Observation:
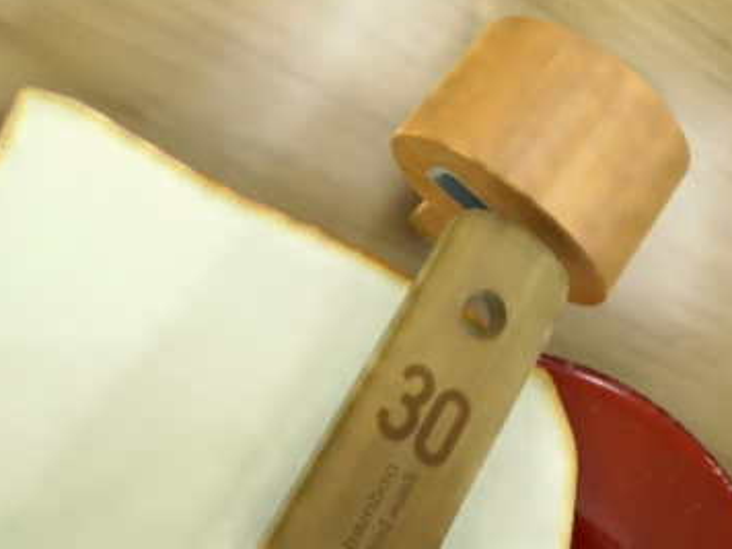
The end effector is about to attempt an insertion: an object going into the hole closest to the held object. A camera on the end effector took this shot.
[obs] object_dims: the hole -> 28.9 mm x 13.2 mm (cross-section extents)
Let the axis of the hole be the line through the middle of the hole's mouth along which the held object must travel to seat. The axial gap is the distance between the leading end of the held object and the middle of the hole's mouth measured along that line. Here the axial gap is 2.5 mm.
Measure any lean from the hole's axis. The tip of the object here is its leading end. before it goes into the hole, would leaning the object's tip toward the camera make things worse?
no

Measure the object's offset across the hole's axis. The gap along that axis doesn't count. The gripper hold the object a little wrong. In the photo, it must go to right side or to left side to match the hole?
Left side

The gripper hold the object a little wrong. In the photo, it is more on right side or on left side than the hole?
Right side

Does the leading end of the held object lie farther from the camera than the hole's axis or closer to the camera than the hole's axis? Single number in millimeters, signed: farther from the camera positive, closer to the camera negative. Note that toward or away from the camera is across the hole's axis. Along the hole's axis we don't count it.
-17.7

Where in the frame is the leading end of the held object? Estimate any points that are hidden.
[522, 231]

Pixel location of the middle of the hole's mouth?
[491, 222]

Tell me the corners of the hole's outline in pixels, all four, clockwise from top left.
[430, 179], [448, 171], [557, 268], [531, 269]

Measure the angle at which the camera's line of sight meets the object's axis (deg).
70.9 deg

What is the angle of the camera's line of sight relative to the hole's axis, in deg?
75.0 deg

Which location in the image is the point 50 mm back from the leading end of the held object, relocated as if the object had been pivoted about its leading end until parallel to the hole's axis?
[336, 488]
